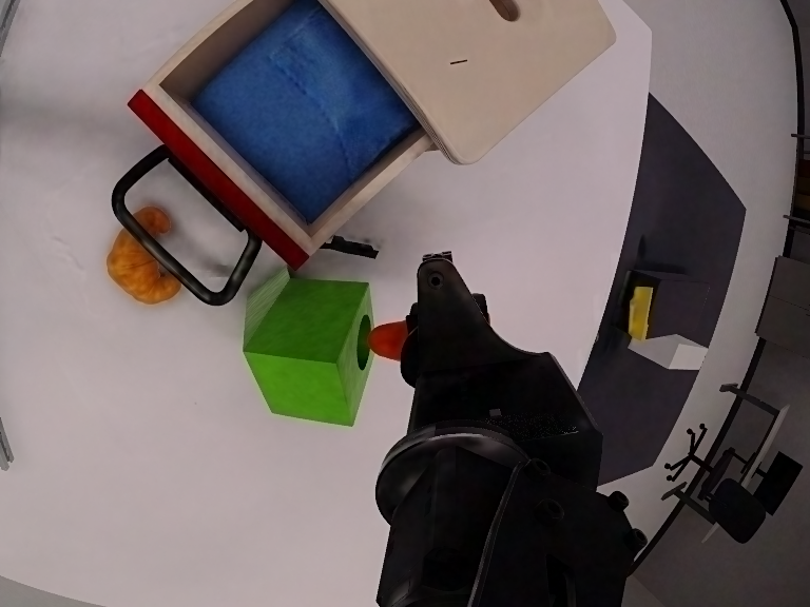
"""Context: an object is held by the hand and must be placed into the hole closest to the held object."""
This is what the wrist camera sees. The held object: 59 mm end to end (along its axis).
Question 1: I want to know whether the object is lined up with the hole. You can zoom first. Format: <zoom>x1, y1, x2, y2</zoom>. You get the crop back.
<zoom>300, 280, 420, 400</zoom>
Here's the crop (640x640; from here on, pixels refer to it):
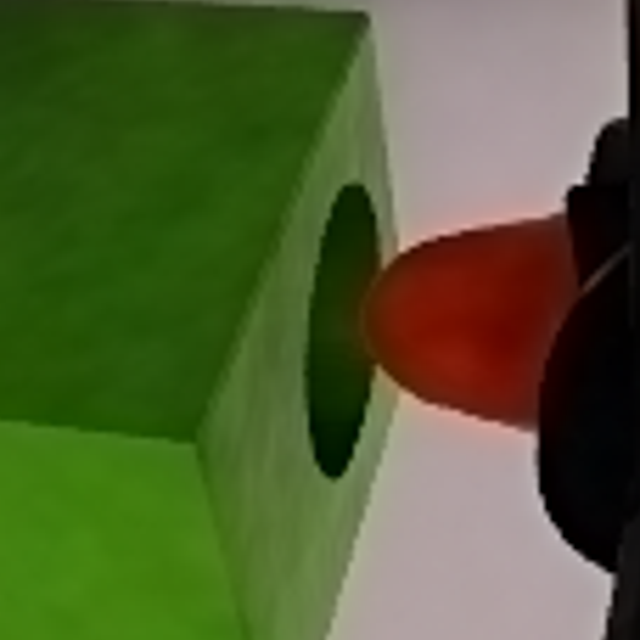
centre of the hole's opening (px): (344, 331)
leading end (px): (362, 314)
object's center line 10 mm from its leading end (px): (468, 322)
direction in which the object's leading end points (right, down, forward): [-0.99, -0.06, 0.12]
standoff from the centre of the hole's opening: 7 mm
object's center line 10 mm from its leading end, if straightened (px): (467, 323)
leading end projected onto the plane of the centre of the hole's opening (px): (287, 307)
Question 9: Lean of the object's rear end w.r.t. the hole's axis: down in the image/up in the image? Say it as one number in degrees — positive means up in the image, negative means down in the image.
0.7
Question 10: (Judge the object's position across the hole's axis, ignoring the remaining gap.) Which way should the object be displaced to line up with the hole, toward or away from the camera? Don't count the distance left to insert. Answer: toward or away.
away
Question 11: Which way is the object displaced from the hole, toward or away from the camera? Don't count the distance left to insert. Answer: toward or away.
toward
